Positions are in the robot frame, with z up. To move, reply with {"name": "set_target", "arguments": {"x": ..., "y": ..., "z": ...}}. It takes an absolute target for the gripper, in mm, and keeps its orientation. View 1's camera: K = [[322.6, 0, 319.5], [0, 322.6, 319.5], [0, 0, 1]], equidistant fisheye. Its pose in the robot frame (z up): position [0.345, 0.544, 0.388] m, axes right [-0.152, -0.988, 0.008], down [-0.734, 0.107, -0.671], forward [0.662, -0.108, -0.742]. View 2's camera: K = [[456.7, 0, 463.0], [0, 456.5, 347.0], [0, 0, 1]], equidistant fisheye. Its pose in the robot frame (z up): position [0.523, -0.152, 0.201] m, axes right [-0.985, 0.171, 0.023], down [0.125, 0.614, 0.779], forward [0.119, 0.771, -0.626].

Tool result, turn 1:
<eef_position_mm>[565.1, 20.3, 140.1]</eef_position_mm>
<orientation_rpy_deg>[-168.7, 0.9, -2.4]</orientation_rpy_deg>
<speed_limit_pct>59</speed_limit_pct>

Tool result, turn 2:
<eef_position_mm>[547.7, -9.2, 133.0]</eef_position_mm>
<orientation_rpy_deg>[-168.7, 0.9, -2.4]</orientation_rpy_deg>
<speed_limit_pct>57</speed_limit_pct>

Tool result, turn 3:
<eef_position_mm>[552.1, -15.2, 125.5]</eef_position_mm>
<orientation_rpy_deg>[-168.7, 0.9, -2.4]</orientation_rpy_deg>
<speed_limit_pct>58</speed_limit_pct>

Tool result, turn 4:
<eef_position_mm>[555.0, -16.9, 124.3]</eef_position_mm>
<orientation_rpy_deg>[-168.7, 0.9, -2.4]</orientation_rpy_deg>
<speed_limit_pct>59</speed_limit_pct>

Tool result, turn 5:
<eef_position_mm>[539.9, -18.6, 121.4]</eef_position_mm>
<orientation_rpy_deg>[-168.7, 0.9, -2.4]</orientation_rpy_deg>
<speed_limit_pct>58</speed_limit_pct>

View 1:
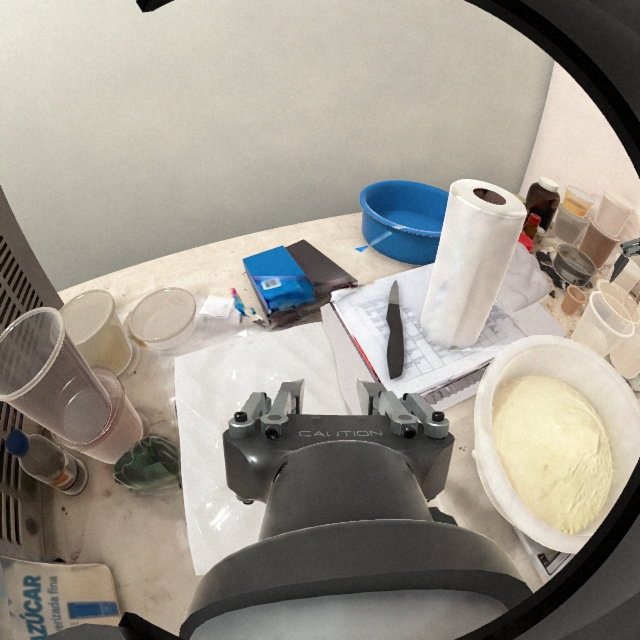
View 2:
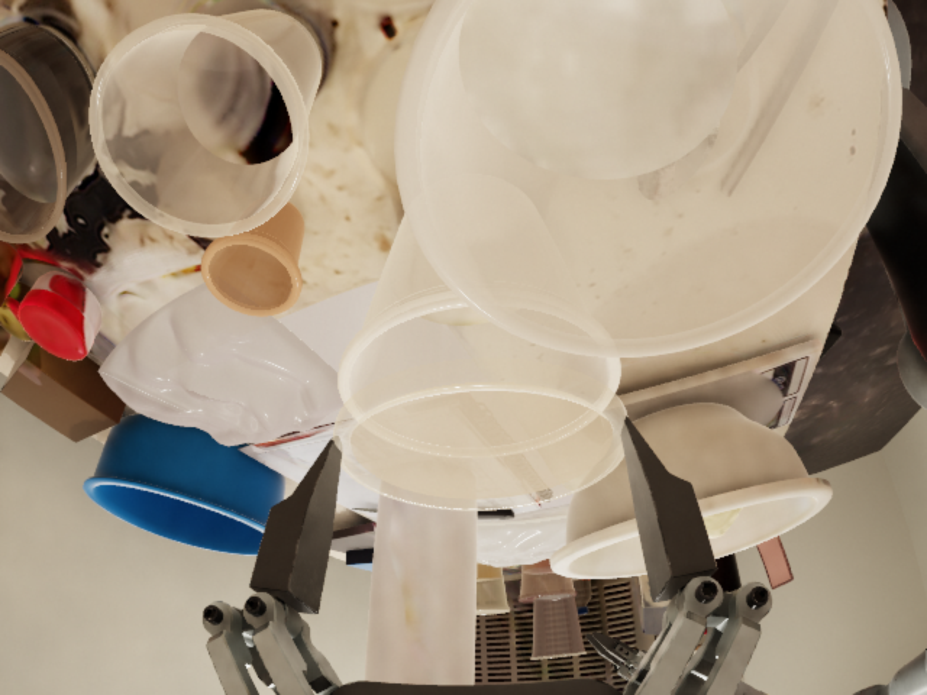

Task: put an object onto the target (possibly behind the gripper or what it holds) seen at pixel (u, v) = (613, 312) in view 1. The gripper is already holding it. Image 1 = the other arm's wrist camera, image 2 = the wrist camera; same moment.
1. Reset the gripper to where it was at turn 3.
{"name": "set_target", "arguments": {"x": 552.1, "y": -15.2, "z": 125.5}}
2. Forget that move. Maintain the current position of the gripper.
{"name": "set_target", "arguments": {"x": 539.9, "y": -18.6, "z": 121.4}}
